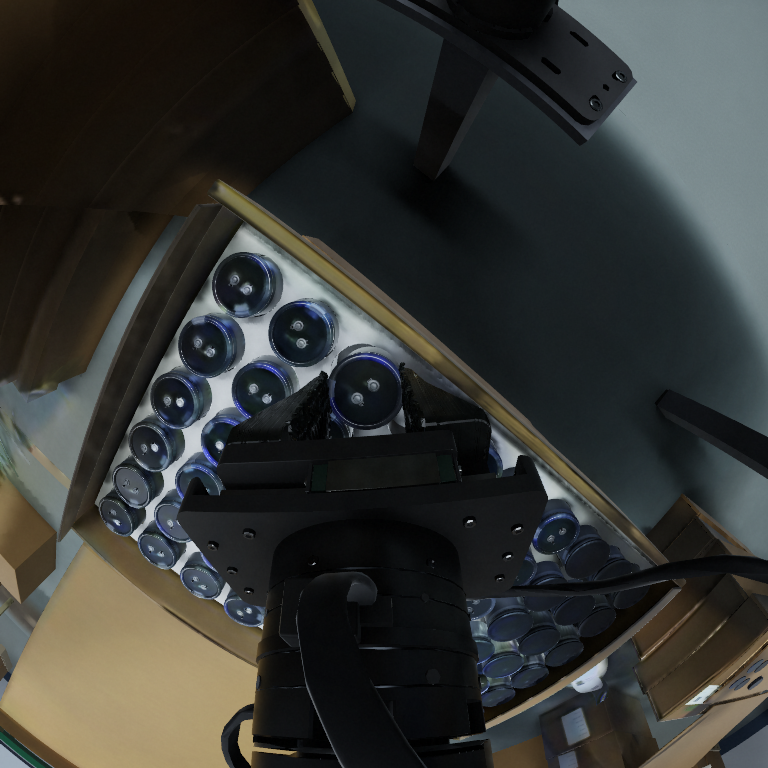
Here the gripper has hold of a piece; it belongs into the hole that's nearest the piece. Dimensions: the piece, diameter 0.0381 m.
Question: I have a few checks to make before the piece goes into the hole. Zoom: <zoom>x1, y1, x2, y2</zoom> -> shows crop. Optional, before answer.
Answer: <zoom>280, 320, 430, 470</zoom>
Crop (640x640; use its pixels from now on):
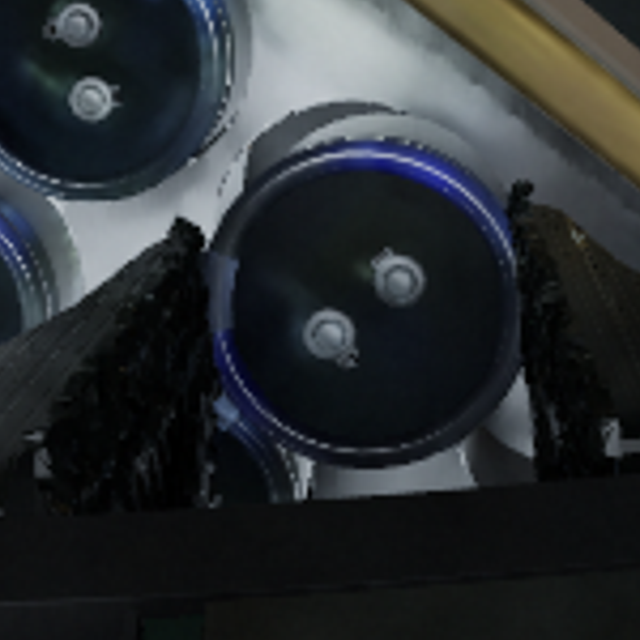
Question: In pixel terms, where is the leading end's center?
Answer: [383, 247]
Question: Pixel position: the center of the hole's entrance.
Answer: [349, 236]
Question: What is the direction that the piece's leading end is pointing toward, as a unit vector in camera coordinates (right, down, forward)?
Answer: [0.01, -0.16, 0.99]
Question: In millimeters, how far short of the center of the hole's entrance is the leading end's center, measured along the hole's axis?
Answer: Can't tell exactly when looking along the axis: probably 0 to 10 mm. A side view would settle it.
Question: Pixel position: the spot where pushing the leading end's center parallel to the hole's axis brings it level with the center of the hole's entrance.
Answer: [384, 239]
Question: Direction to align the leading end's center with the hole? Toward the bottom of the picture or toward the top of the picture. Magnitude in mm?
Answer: 0 mm
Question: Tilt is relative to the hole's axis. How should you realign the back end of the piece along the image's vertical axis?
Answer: Tilt it down
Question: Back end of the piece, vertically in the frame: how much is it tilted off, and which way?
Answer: 5.8°, up
